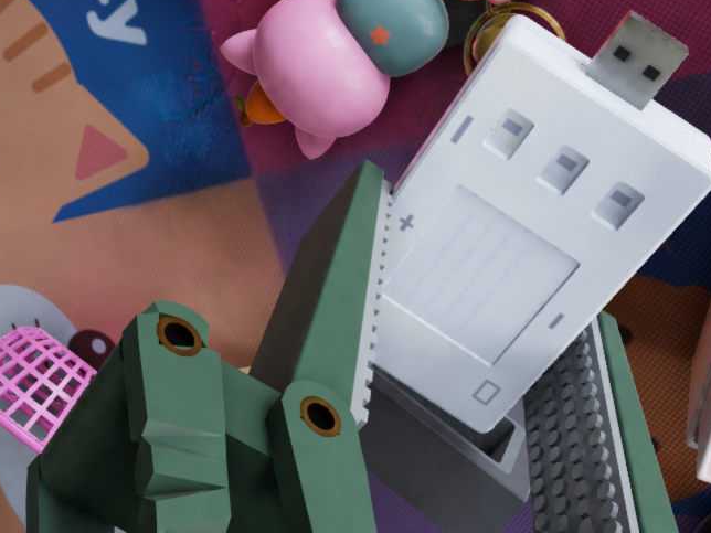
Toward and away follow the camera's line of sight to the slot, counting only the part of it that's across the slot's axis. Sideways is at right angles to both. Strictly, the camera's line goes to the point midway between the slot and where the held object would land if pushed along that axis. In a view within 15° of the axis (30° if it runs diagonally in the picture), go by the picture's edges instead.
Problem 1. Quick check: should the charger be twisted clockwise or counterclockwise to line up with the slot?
clockwise
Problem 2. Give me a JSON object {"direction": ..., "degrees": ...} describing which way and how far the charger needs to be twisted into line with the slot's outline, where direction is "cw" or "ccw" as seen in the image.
{"direction": "cw", "degrees": 8.7}
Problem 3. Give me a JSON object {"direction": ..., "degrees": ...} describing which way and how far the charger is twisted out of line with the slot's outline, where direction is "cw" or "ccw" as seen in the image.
{"direction": "ccw", "degrees": 8.7}
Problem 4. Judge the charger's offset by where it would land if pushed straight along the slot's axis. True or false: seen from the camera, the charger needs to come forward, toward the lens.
False
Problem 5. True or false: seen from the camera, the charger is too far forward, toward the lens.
True
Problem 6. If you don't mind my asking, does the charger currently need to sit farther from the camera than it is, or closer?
farther
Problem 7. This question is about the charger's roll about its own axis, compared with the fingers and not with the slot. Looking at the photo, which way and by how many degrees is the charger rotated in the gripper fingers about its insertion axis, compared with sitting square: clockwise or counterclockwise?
clockwise, 11.0°
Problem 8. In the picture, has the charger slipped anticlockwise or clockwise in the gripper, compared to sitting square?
clockwise
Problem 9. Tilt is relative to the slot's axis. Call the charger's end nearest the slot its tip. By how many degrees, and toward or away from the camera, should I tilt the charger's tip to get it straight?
4.6 degrees, toward the camera.
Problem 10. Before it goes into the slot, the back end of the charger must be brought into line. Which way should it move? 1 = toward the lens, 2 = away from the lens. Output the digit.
2
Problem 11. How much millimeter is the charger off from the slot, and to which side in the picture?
8.8 mm to the left
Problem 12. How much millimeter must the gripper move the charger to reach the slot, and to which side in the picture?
8.8 mm to the right
